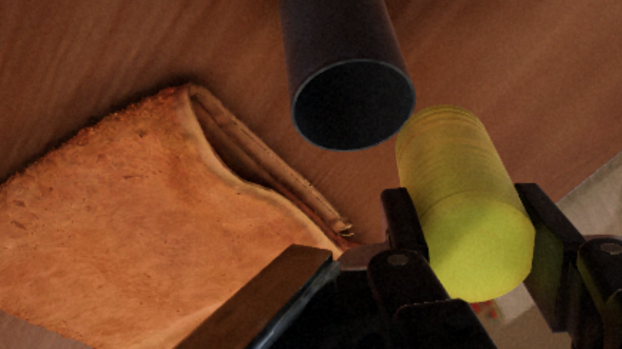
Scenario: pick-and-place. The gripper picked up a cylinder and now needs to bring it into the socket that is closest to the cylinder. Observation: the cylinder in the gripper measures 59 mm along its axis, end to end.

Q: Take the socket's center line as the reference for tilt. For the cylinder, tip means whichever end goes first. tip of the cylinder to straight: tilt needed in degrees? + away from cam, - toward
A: -23°
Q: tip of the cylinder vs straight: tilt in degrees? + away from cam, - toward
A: +23°
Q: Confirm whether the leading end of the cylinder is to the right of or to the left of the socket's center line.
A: Right
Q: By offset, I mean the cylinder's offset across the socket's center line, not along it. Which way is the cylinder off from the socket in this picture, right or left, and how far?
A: Right, 24.3 mm
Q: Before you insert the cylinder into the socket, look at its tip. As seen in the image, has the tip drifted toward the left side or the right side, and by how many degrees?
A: The right side, 2 degrees
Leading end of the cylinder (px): (441, 147)
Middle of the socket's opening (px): (353, 108)
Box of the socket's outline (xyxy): [294, 61, 412, 149]
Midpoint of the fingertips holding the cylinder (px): (458, 219)
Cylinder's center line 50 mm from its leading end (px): (468, 231)
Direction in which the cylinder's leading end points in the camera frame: [0.00, -0.43, 0.90]
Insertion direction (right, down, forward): [-0.15, -0.73, 0.67]
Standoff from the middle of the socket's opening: 25.7 mm
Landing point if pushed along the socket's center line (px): (423, 93)
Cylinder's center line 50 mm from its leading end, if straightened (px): (488, 282)
